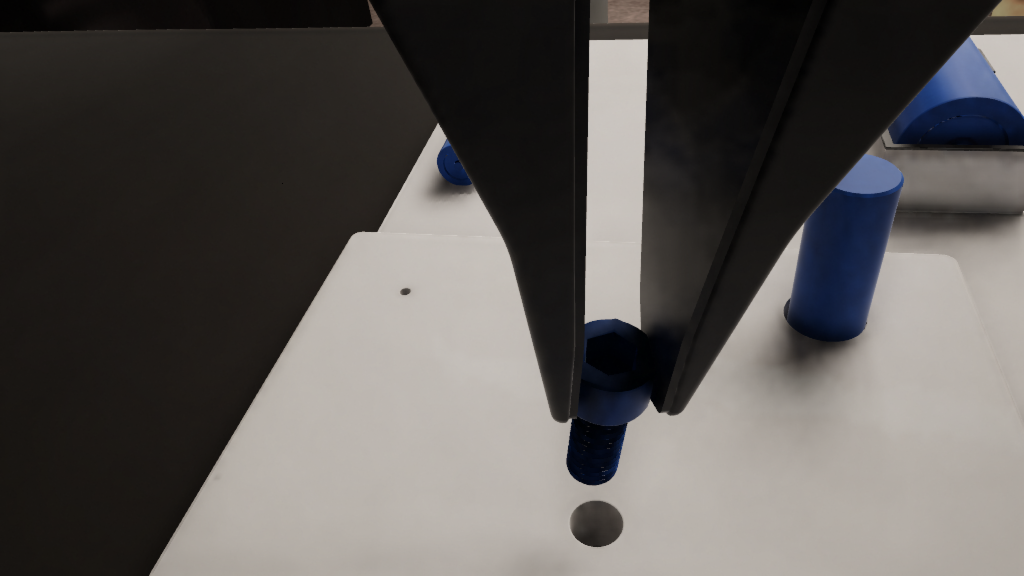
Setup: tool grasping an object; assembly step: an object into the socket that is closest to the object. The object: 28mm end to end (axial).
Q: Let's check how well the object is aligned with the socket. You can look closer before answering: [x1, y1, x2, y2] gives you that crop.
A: [410, 216, 770, 576]
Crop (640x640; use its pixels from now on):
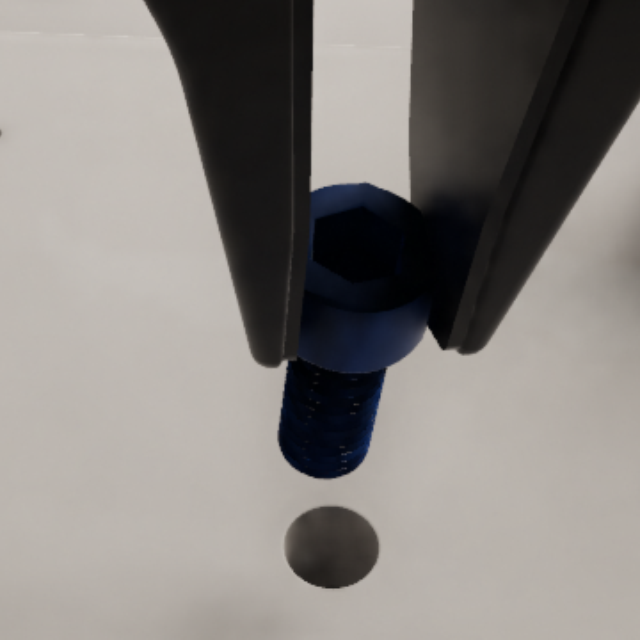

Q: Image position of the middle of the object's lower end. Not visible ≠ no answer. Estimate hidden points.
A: (322, 442)

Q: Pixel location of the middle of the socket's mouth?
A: (331, 545)

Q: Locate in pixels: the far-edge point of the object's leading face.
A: (322, 402)

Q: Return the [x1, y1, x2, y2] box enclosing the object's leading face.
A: [277, 403, 368, 482]

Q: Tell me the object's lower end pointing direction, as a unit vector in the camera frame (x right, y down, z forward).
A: [-0.02, 0.69, 0.72]

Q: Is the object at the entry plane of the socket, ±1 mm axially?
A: no

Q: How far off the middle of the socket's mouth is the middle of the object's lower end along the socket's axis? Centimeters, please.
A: 1.59 cm

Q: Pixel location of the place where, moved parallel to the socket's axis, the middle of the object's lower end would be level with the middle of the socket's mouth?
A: (326, 545)

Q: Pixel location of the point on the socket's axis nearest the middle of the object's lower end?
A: (327, 441)

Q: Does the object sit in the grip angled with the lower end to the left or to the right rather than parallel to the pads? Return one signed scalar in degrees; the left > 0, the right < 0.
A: 3

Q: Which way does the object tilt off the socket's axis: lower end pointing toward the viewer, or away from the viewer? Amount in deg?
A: away, 7°

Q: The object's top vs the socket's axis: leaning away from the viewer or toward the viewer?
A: toward

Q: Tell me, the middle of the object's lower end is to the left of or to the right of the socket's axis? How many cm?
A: left, 0.04 cm

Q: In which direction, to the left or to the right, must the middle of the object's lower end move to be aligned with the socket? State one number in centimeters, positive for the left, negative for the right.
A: -0.04
